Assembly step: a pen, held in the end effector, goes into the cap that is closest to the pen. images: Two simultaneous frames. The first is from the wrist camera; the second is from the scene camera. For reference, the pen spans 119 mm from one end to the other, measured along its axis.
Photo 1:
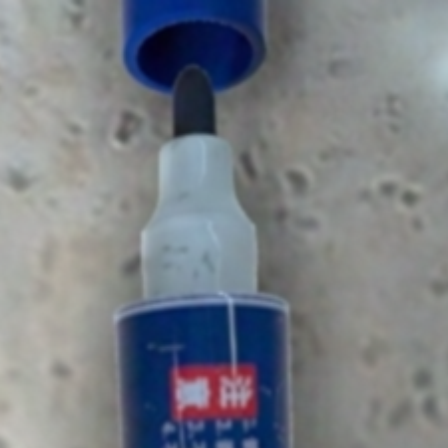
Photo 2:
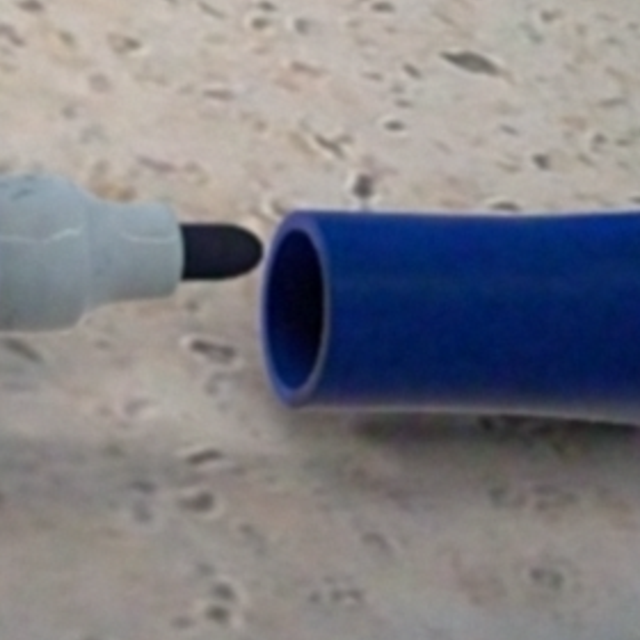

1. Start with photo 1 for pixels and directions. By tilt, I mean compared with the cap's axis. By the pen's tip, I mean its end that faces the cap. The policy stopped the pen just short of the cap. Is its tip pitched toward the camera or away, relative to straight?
Its tip is pitched toward the camera.
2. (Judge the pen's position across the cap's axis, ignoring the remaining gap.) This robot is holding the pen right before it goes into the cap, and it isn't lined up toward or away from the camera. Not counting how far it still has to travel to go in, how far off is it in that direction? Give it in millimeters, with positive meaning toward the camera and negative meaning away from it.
+5.0 mm
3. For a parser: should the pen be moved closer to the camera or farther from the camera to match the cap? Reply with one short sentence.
It should be moved farther from the camera.
